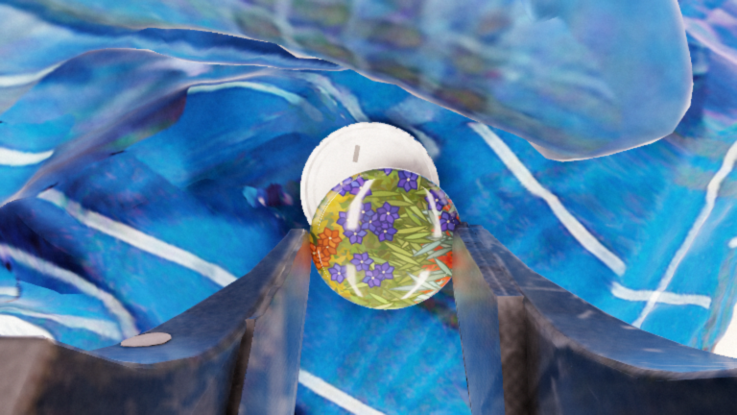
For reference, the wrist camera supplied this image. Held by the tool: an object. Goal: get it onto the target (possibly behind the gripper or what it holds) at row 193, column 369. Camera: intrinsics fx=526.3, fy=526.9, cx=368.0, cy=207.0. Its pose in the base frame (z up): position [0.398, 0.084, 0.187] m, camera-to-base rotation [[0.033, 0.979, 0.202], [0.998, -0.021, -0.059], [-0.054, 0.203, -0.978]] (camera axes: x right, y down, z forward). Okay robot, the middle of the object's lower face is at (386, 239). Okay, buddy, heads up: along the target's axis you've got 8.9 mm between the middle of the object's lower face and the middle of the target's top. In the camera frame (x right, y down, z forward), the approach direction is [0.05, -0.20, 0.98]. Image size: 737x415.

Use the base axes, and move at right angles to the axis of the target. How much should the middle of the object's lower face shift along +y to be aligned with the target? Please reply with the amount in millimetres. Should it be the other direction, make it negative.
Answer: -5

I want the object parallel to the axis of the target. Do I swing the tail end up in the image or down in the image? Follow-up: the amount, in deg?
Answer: 9° up

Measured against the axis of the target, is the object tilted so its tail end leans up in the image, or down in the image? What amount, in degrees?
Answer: 9° down

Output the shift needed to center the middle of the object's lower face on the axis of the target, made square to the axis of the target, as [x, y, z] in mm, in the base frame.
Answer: [-12.1, -4.8, 0.0]

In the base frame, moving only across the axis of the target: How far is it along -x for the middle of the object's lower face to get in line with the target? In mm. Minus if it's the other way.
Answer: 12

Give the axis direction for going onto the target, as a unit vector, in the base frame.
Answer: [0.00, 0.00, -1.00]

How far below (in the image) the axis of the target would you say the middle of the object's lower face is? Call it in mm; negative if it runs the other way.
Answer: 12

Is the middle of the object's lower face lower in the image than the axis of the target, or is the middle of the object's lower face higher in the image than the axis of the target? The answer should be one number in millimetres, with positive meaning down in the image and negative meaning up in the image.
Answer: 12
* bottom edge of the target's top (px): (369, 260)
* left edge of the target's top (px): (299, 192)
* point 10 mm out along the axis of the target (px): (367, 199)
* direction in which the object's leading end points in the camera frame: [0.03, -0.36, 0.93]
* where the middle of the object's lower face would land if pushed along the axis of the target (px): (386, 232)
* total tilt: 9°
